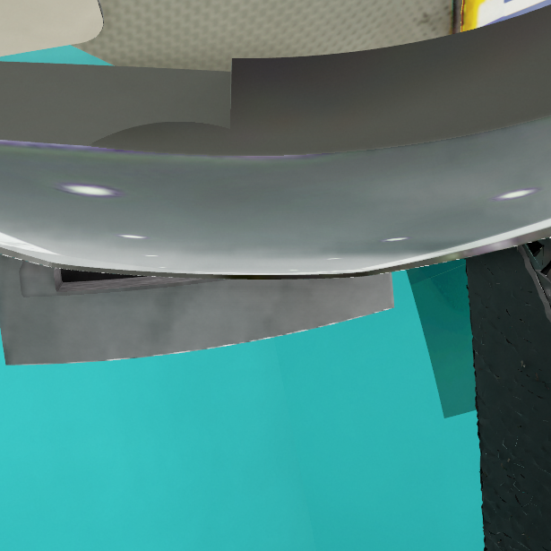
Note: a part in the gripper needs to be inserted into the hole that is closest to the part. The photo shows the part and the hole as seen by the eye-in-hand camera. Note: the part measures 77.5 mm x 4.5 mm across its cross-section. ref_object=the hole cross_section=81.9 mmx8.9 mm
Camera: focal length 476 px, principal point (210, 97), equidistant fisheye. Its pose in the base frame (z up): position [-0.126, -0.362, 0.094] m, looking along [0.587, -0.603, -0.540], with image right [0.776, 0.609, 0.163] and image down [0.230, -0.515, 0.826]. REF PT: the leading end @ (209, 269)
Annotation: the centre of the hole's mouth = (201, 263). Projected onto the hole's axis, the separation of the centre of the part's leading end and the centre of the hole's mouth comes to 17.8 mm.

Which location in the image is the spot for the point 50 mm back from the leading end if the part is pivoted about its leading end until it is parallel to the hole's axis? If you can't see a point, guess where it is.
(284, 304)
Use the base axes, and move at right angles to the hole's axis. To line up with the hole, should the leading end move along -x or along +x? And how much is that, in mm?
+x, 1.6 mm
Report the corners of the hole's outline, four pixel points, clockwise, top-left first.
(52, 260), (331, 229), (334, 258), (55, 292)
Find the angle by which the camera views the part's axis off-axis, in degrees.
4°
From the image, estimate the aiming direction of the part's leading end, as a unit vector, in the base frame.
[0.59, -0.79, -0.17]
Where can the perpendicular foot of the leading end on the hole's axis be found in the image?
(216, 270)
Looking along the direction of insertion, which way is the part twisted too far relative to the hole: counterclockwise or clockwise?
clockwise
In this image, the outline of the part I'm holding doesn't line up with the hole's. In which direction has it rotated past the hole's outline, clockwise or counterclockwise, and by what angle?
Clockwise, 9°.
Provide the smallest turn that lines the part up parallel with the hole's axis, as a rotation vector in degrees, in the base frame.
[8, 7, -8]
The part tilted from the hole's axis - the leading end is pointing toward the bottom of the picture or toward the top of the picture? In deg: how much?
Down, 9°
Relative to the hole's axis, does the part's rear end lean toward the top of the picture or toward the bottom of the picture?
Up
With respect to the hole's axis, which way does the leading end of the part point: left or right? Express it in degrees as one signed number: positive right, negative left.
10
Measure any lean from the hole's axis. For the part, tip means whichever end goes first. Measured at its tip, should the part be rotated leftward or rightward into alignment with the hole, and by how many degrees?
Leftward, 10°
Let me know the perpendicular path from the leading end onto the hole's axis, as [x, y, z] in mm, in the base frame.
[1.6, 0.7, 0.4]
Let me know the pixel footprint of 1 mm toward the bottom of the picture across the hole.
3.5
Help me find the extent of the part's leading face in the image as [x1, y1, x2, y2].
[68, 254, 345, 279]
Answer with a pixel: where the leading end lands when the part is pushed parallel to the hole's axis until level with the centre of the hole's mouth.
(195, 263)
